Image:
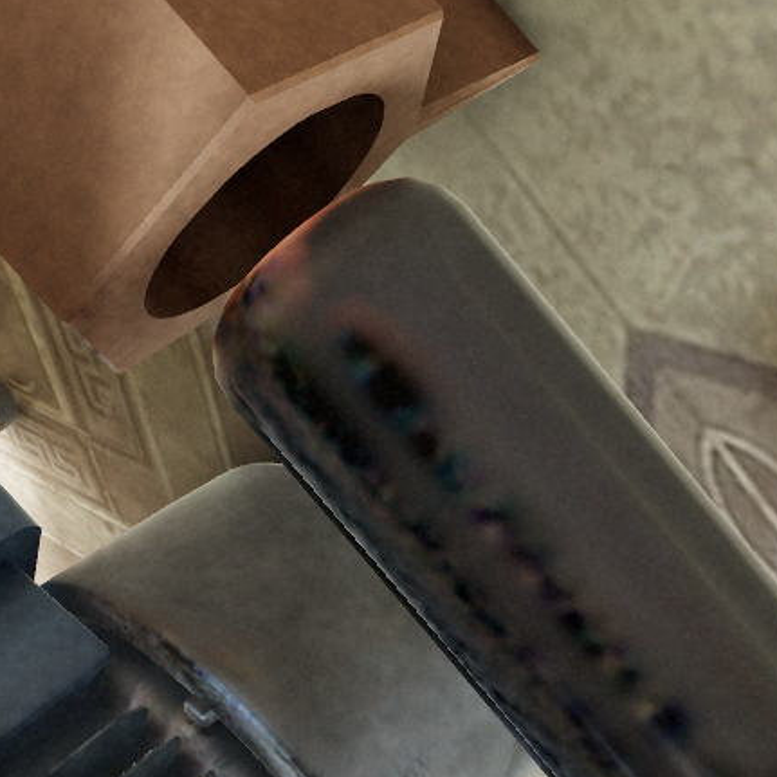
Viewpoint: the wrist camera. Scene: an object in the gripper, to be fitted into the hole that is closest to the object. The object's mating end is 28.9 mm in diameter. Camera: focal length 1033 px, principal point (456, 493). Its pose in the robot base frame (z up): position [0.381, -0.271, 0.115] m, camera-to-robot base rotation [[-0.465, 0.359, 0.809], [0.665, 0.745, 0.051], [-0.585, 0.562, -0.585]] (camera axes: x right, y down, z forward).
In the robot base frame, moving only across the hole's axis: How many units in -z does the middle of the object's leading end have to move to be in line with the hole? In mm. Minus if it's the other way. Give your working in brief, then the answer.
Move right ≈ 0.1 mm, along [-0.62, 0.00, -0.78]
Move away from the camera ≈ 5.1 mm, along [0.78, 0.00, -0.62]
z: 0.1 × -0.78 + 5.1 × -0.62 = -3.2 mm
Answer: 3.2
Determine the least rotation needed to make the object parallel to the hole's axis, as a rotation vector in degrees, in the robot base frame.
[-2, 0, 1]
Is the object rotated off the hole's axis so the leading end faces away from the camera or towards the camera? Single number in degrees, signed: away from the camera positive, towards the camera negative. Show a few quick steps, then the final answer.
If it were straight, the object would be seen about 78° from end-on
It's seen about 78° from end-on
Its back end leans 78 - 78 = 0°
Answer: 0
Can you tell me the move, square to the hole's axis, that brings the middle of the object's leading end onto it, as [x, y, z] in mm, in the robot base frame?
[3.9, 0.0, -3.2]
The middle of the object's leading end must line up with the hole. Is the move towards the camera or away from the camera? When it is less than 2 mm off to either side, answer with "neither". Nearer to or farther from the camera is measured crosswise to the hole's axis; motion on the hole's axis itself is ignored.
Away
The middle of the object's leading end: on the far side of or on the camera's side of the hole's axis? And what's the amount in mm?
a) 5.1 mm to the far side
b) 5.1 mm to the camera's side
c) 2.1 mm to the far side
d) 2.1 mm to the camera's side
b
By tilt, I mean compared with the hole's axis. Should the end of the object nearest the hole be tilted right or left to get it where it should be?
left
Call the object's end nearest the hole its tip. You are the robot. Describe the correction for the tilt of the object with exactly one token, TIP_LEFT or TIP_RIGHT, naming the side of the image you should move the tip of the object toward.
TIP_LEFT
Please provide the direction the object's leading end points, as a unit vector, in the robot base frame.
[-0.02, -1.00, -0.03]
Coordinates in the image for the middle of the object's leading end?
(301, 250)
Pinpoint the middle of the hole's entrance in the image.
(268, 211)
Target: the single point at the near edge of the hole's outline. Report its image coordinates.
(234, 173)
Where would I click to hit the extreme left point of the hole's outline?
(151, 318)
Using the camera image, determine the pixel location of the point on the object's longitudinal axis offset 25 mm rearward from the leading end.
(473, 457)
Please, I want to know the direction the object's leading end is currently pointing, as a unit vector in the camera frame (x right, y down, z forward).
[-0.64, -0.77, -0.05]
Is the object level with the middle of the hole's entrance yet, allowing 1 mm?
No
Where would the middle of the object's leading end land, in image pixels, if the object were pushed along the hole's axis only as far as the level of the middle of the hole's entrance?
(257, 201)
